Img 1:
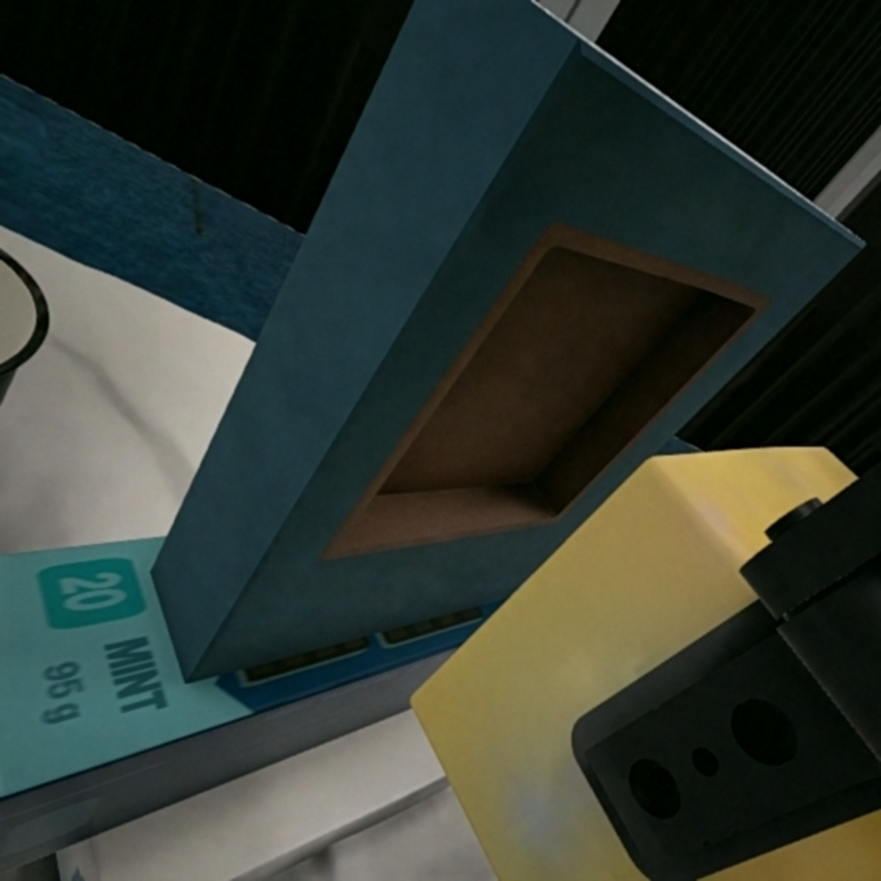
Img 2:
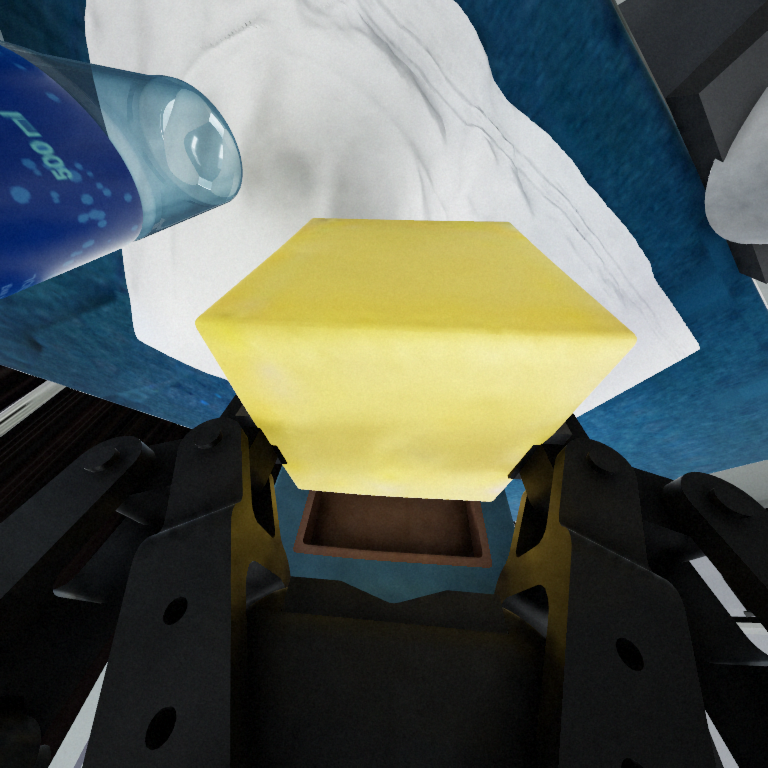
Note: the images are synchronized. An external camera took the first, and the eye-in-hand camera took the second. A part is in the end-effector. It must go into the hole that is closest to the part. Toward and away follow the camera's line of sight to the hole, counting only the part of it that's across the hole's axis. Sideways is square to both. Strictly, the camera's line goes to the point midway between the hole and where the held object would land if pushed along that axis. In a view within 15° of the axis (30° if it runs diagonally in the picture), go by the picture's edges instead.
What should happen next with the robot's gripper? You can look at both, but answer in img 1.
Shift the part 6.5 mm to the right and 3.8 mm toward the viewer. Then push it straight in.
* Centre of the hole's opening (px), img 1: (556, 424)
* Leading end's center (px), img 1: (622, 565)
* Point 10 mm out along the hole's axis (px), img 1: (583, 458)
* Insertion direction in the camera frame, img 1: [-0.47, -0.73, 0.49]
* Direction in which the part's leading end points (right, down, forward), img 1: [-0.47, -0.73, 0.49]
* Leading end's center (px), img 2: (396, 418)
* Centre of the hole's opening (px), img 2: (394, 466)
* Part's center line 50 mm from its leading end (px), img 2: (402, 322)
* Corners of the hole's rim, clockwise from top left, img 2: (337, 407), (458, 413), (483, 560), (301, 544)
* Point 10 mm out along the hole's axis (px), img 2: (395, 457)
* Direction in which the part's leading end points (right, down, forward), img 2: [0.00, 0.70, 0.71]
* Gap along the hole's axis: 31.4 mm
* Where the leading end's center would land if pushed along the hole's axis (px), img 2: (395, 453)
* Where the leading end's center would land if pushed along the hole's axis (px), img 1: (536, 447)
